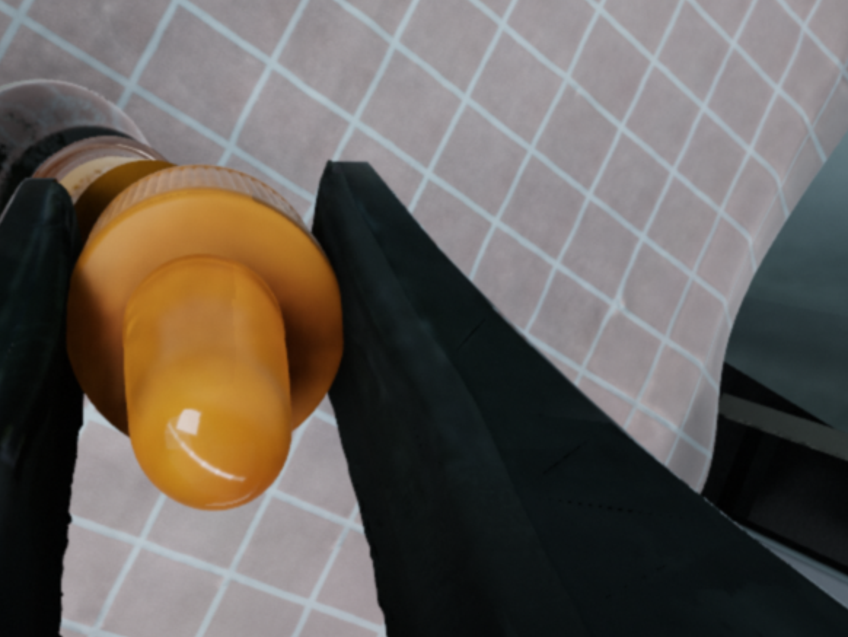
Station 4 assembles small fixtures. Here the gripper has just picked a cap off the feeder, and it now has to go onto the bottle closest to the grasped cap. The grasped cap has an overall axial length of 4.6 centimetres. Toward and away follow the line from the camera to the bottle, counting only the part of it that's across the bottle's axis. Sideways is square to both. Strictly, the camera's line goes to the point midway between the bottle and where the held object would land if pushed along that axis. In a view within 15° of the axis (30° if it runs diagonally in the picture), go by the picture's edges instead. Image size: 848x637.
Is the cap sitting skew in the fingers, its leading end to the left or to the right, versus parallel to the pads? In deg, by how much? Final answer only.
Right, 1°
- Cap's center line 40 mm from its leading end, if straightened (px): (417, 396)
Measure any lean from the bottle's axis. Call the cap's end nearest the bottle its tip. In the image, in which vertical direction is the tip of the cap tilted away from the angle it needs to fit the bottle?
Up
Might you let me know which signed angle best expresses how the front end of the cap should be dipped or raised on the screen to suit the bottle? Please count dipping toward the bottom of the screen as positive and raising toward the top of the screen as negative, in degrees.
+12°
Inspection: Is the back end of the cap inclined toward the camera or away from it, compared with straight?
The back end is inclined 21° toward the camera.
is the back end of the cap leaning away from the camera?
no
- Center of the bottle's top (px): (147, 248)
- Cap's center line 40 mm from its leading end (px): (206, 419)
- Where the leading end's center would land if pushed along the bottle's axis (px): (173, 269)
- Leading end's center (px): (198, 282)
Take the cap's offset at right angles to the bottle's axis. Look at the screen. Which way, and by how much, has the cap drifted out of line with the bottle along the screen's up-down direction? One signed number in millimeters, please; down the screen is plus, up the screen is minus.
+0.9 mm
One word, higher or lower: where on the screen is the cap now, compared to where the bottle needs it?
lower
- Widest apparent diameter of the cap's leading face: 239 px
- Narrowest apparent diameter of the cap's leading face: 230 px
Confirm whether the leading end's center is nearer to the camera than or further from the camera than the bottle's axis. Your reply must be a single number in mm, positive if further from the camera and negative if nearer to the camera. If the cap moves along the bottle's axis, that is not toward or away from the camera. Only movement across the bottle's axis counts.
5.2
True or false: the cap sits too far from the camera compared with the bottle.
True
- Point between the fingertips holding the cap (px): (195, 223)
